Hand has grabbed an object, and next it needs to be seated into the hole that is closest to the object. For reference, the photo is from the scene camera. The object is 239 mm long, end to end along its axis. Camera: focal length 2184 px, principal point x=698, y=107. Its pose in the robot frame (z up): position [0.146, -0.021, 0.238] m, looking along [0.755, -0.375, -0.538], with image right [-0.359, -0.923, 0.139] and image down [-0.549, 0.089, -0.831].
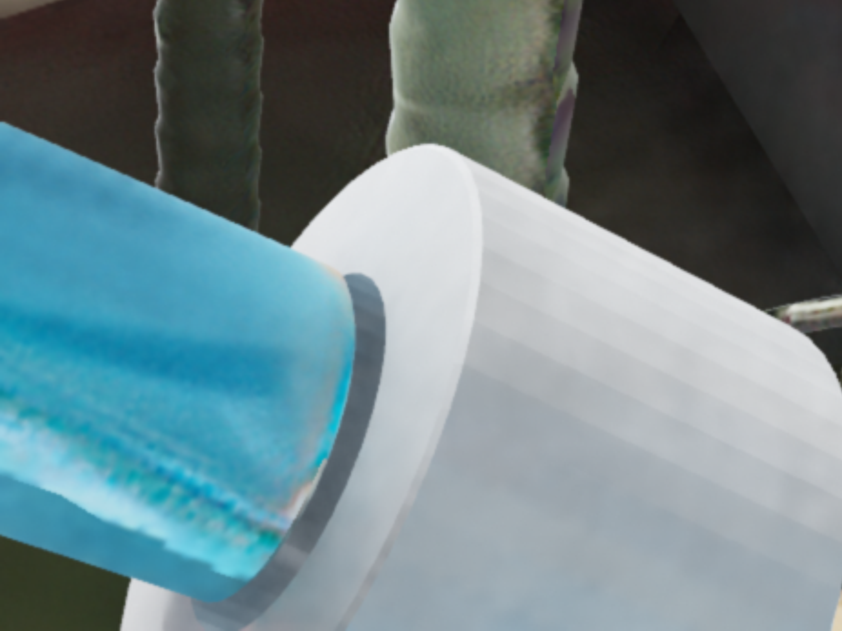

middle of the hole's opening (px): x=284, y=448
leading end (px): x=276, y=431
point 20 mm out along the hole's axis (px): x=110, y=372
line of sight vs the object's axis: 70°
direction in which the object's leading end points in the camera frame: [0.80, 0.39, 0.45]
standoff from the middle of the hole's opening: 1.2 mm
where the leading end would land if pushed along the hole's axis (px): x=286, y=436

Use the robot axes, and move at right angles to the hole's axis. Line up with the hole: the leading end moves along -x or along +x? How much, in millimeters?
1.5 mm -x

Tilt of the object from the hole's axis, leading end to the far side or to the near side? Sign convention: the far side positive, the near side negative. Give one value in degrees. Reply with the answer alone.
1

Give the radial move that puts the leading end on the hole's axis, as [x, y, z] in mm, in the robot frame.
[-1.5, 0.5, -0.2]

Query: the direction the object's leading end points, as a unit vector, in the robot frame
[-0.16, -0.87, -0.46]

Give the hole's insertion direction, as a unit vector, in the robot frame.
[-0.21, -0.85, -0.49]

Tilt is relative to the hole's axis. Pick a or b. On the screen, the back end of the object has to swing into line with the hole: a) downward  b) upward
b

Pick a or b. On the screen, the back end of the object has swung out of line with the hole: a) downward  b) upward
a

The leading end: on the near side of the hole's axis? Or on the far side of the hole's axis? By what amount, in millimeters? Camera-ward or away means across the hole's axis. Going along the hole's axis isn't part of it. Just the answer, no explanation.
1.1 mm to the far side

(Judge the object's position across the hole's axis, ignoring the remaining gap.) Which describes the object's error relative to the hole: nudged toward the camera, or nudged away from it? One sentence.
It's nudged away from the camera.

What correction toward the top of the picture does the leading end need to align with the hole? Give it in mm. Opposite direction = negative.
-1.2

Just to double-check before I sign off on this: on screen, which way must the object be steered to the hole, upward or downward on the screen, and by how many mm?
Downward, 1.2 mm
